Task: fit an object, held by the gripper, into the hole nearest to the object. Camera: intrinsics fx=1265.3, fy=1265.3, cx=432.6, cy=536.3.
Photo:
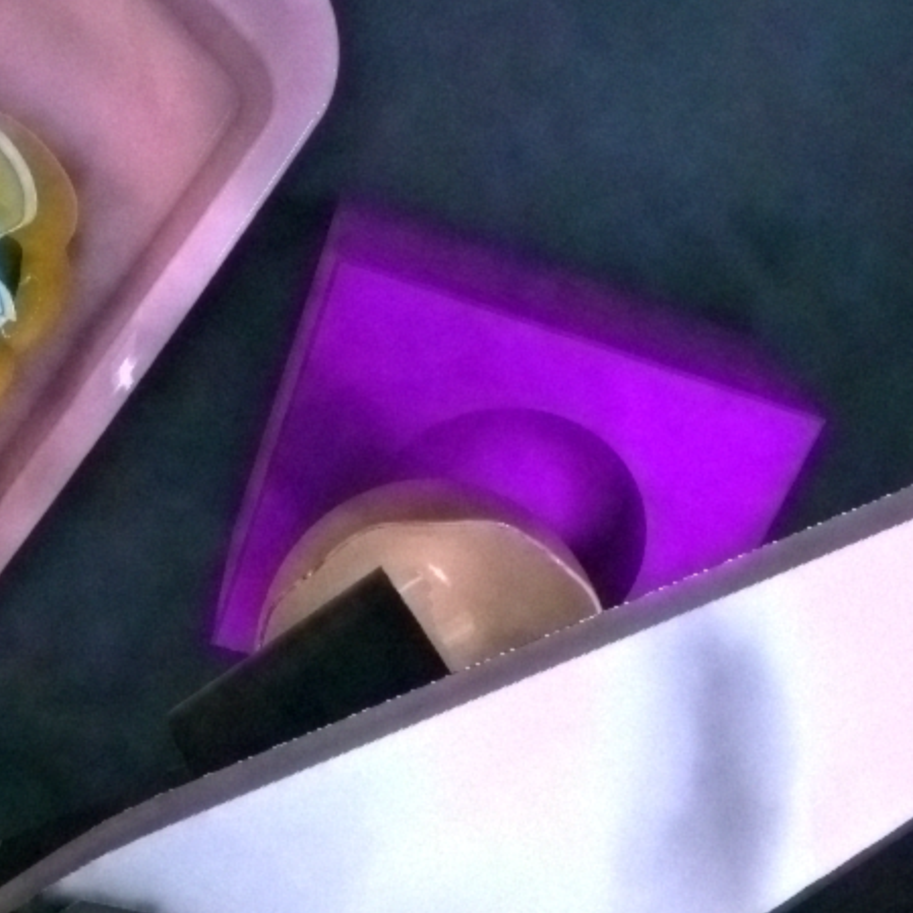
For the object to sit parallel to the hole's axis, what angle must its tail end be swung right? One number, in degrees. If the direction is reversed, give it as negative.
-1
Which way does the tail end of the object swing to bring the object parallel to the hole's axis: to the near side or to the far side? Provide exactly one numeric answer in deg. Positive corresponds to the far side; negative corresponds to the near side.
-1
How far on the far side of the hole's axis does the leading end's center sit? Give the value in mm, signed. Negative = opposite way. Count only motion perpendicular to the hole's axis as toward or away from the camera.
-4
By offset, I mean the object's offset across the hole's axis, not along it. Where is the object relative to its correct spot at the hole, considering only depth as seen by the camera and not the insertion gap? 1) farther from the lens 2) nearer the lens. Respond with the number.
2
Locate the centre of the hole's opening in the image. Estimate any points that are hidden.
[501, 543]
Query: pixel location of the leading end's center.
[418, 563]
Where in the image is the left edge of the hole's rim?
[358, 565]
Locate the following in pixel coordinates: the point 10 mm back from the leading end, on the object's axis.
[423, 598]
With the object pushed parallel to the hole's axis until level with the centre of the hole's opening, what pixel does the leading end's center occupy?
[415, 530]
